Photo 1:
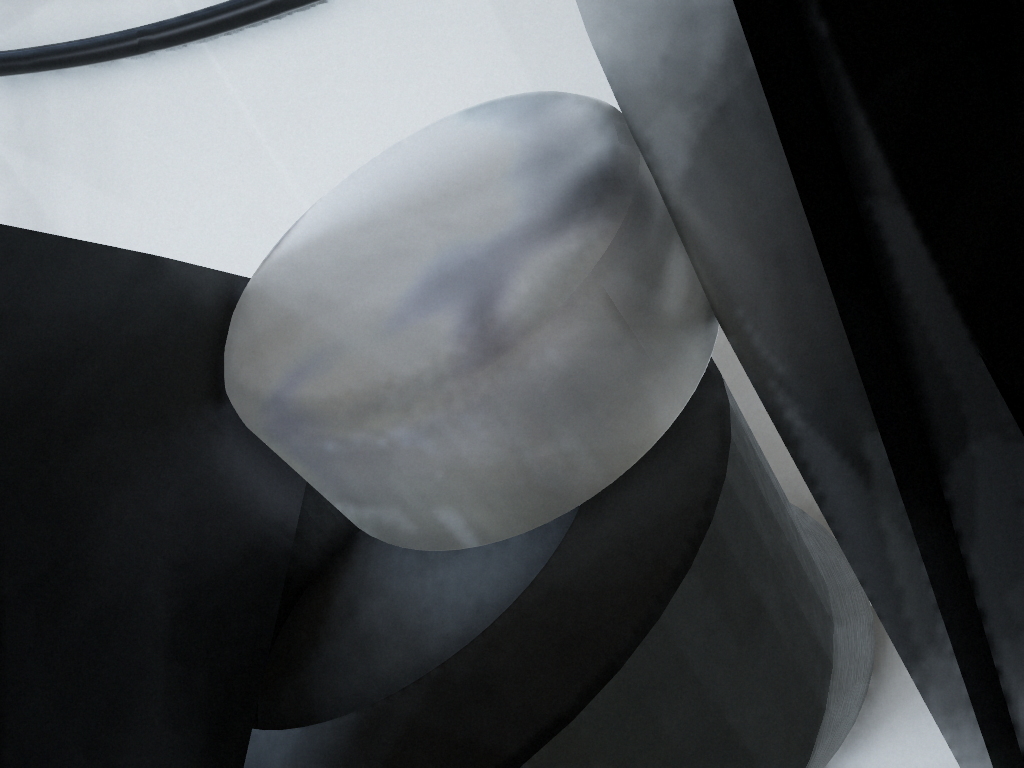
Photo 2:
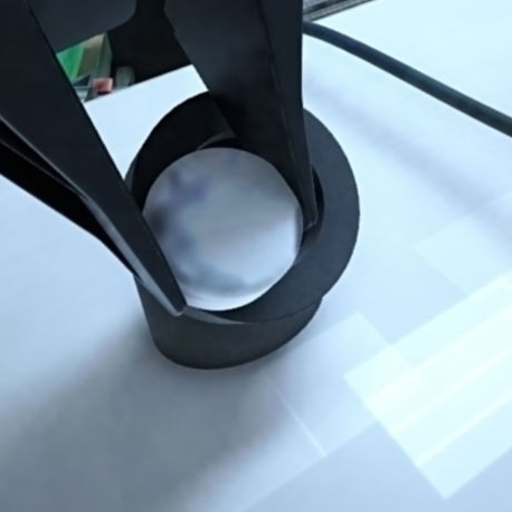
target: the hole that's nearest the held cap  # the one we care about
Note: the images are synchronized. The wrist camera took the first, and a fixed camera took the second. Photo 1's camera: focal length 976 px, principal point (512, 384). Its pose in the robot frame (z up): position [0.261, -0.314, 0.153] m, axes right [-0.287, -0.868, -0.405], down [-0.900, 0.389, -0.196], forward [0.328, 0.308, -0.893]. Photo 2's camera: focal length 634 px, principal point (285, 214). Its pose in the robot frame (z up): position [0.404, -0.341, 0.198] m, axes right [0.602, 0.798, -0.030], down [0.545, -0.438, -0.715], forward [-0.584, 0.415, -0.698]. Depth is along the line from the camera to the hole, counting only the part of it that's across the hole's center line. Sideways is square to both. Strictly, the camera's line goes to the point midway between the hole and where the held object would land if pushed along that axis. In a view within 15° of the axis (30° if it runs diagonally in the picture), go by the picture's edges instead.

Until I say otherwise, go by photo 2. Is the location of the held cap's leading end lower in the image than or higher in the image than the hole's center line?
lower
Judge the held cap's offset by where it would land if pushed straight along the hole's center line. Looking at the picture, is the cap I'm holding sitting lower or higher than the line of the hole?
lower
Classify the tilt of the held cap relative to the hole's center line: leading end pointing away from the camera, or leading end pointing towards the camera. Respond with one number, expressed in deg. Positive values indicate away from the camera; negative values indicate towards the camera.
1
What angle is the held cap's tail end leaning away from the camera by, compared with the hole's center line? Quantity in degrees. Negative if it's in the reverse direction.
-1
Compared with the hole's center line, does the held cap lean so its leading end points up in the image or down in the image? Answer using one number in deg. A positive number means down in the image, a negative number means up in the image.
10
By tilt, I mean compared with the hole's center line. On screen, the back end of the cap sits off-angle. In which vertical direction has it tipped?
Up
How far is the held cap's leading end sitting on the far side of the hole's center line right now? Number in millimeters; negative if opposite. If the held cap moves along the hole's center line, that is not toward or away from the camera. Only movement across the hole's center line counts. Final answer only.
-19
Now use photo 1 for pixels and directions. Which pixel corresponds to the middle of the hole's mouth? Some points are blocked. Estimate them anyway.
(386, 528)
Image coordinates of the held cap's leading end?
(512, 368)
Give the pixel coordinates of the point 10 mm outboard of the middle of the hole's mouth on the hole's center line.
(329, 459)
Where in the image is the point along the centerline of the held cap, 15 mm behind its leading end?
(429, 255)
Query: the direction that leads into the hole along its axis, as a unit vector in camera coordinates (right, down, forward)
[0.49, 0.74, 0.45]
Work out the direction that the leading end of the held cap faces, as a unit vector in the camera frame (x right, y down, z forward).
[0.48, 0.64, 0.60]
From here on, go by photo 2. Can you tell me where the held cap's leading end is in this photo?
(215, 237)
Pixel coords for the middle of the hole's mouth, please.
(254, 200)
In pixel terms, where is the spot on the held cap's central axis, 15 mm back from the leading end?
(225, 221)
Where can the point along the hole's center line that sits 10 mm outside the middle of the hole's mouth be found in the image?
(265, 194)
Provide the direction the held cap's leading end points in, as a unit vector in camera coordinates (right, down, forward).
[-0.27, 0.32, 0.91]
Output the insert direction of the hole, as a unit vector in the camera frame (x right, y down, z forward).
[-0.38, 0.17, 0.91]
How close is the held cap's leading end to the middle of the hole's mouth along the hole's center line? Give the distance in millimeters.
8 mm
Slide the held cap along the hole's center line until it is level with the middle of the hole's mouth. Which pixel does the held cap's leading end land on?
(207, 242)
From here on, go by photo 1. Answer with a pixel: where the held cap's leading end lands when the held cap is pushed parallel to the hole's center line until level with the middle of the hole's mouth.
(554, 432)
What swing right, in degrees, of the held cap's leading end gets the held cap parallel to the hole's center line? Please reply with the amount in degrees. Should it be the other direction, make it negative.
-4
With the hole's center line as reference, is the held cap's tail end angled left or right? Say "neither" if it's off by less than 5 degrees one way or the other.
neither
